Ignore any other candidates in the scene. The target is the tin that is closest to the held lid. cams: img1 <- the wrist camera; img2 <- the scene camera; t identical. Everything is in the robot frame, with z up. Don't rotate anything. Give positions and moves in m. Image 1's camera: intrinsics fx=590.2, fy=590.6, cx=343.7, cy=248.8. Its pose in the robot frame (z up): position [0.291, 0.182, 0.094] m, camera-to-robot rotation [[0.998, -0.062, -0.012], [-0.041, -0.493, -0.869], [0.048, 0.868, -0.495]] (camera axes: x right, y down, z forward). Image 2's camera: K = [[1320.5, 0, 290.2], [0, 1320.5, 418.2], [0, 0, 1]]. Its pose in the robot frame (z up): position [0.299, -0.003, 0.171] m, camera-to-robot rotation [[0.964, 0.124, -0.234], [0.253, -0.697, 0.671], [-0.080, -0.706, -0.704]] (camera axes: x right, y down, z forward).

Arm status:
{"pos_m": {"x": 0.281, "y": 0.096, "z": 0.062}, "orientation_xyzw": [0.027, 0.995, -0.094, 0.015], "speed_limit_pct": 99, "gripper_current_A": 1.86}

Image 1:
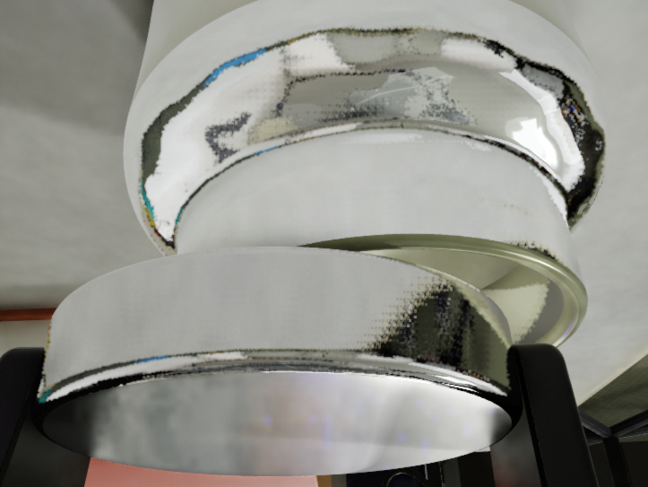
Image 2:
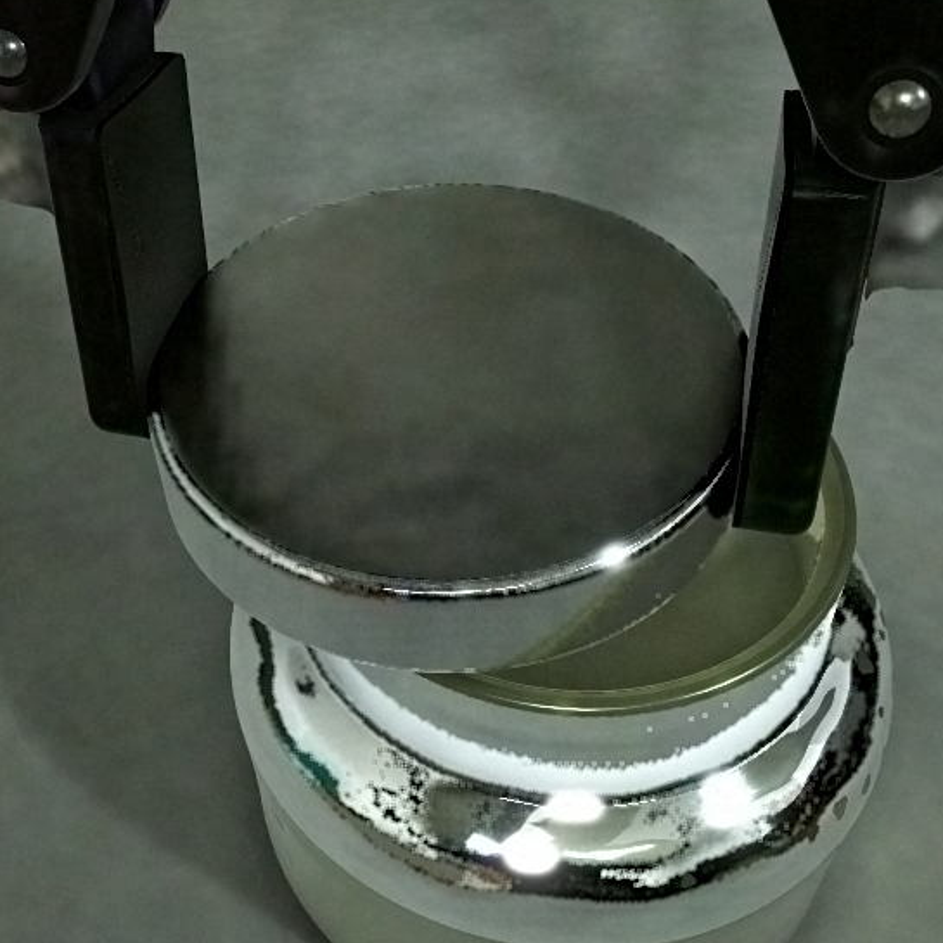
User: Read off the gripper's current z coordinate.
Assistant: 0.062 m
